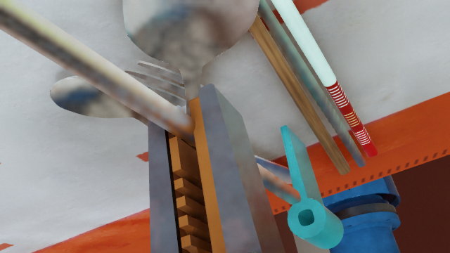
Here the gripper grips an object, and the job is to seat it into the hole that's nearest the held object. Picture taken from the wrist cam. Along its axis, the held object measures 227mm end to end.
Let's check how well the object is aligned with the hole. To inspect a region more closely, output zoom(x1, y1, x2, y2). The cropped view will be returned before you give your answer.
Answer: zoom(240, 153, 340, 253)
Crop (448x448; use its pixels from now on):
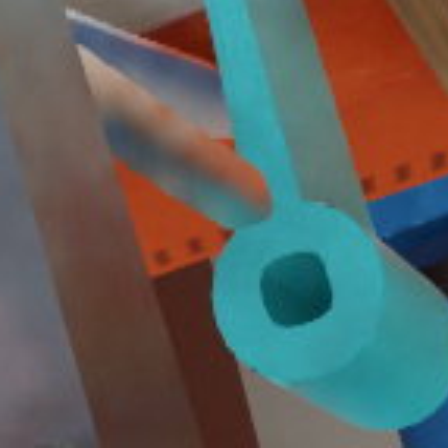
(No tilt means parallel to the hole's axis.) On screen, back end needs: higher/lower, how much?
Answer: Higher, 6°
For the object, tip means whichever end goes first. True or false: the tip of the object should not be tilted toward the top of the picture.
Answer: True
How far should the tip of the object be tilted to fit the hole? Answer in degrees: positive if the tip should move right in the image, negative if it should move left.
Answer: +6°
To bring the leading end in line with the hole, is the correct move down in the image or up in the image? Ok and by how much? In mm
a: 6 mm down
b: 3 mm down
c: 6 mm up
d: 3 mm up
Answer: b
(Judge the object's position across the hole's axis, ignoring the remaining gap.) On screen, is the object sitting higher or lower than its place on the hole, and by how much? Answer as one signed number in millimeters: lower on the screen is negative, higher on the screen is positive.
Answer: +3 mm
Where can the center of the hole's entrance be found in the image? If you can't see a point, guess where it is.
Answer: x=296, y=289
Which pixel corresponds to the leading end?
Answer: x=244, y=200
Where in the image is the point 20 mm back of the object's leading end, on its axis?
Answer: x=184, y=161
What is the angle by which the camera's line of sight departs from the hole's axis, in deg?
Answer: 23
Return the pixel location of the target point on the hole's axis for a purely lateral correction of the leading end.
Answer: x=217, y=236
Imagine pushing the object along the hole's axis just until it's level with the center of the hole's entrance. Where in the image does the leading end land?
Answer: x=320, y=256
